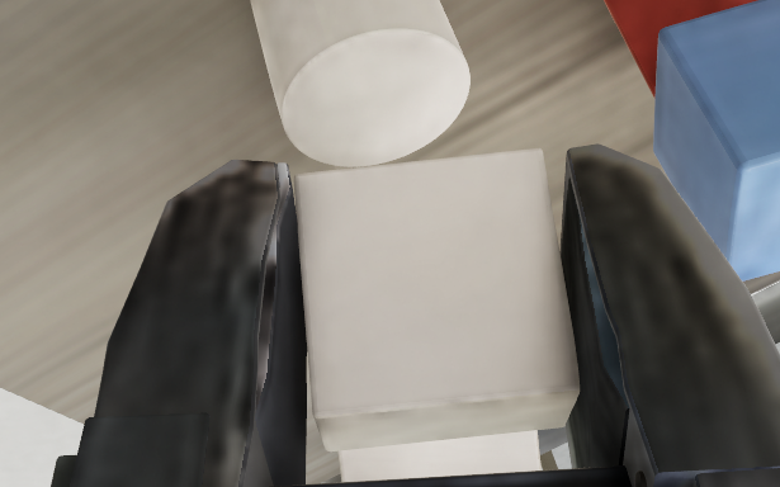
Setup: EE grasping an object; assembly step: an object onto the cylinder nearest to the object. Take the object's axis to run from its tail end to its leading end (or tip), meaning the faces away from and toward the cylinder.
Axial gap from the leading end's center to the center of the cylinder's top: 31.4 mm
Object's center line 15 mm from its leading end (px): (431, 366)
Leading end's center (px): (419, 264)

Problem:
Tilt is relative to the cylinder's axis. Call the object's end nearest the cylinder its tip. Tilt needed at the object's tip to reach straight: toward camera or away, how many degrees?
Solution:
Away, 12.6°
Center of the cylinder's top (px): (377, 103)
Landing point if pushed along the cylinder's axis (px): (367, 108)

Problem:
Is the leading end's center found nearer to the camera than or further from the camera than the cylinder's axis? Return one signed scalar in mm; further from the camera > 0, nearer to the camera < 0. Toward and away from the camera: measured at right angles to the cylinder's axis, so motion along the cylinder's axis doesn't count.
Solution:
0.2
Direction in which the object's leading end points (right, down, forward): [-0.09, -0.92, 0.37]

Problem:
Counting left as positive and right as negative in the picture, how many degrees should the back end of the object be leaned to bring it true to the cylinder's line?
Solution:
-10.8°
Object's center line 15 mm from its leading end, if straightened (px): (448, 352)

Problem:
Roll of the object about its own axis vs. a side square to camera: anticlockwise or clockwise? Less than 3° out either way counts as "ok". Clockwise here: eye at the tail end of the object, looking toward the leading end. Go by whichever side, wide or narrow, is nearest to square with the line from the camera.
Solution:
ok
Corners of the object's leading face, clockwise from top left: (292, 173), (543, 146), (507, 327), (333, 346)
